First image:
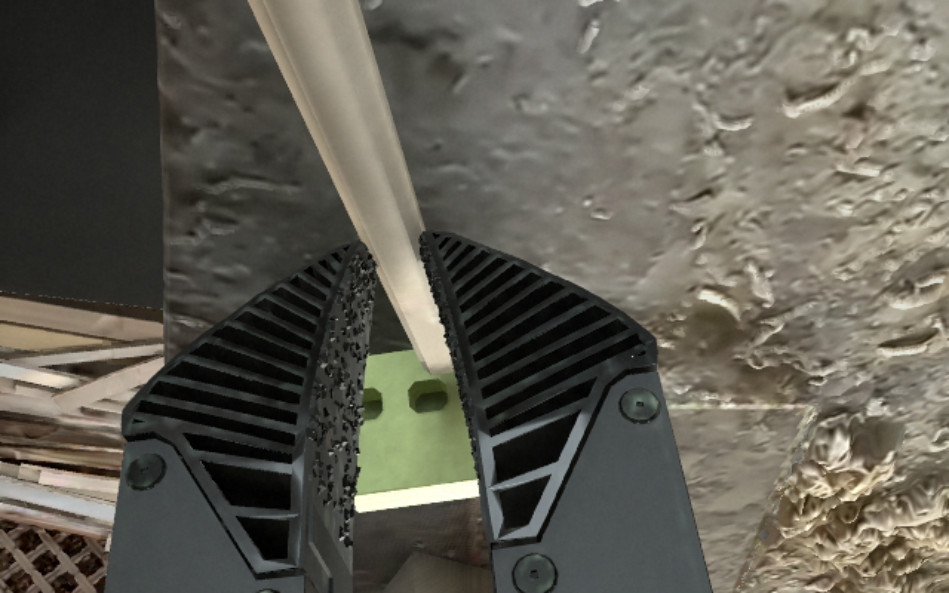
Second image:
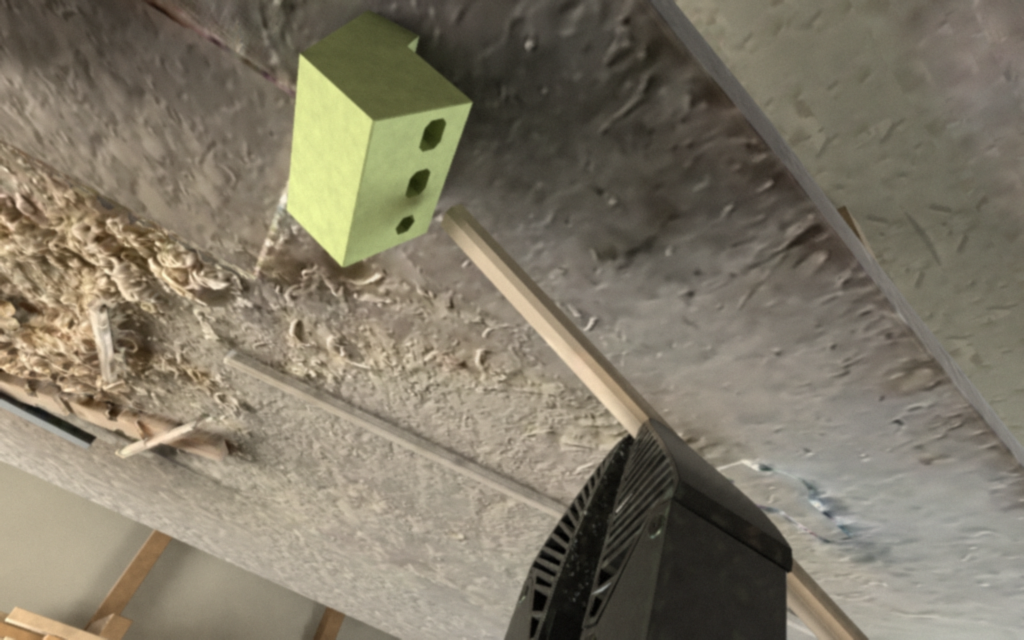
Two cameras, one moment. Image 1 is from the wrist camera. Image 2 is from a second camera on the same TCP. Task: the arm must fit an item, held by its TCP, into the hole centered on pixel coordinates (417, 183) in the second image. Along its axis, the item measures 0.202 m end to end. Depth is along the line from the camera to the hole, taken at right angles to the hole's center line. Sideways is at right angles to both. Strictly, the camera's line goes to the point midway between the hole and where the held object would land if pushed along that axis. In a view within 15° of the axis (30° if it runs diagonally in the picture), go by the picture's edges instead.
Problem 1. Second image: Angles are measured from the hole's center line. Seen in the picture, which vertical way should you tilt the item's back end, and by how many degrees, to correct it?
Up, 4°
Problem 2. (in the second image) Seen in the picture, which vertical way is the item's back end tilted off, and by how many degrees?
Down, 4°
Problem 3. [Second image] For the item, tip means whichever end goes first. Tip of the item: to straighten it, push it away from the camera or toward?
Toward
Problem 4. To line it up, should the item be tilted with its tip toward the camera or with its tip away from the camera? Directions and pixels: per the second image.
Tilt it 2° with its tip toward the camera.
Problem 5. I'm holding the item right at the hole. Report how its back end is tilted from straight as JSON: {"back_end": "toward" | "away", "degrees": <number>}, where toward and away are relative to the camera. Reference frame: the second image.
{"back_end": "toward", "degrees": 2}
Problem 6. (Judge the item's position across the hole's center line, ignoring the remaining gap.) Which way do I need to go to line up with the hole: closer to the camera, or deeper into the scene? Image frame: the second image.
Closer to the camera.
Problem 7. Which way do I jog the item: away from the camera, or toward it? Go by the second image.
toward
